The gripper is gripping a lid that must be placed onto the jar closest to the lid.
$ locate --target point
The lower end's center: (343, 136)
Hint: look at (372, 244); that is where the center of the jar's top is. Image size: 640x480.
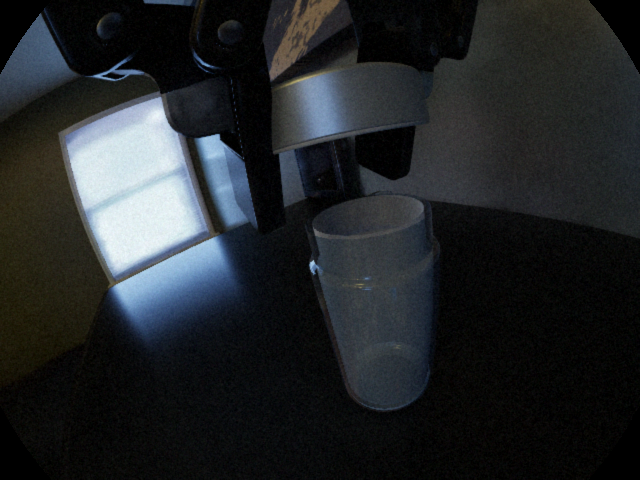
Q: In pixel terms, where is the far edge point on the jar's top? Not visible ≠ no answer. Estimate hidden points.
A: (368, 222)
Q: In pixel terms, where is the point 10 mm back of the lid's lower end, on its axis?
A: (335, 100)
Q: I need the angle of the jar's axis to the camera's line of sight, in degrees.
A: 64.2
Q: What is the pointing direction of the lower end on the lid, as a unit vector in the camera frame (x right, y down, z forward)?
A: [0.23, 0.89, 0.38]
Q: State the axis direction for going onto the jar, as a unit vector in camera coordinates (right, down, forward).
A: [0.22, 0.90, 0.38]
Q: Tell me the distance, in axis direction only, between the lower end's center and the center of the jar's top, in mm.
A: 35
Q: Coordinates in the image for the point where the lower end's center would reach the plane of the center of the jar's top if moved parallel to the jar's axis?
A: (366, 256)
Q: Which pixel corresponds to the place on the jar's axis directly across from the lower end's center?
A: (352, 135)
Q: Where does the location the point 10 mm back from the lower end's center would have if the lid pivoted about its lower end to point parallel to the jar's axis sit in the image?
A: (335, 99)
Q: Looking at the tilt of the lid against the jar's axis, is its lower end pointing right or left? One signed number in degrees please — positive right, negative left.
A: 0.6
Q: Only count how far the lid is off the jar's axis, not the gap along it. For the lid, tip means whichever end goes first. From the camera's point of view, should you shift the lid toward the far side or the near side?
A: The far side
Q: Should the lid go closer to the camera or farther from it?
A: Farther
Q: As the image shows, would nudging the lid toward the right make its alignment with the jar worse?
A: No
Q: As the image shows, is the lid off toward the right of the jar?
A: No
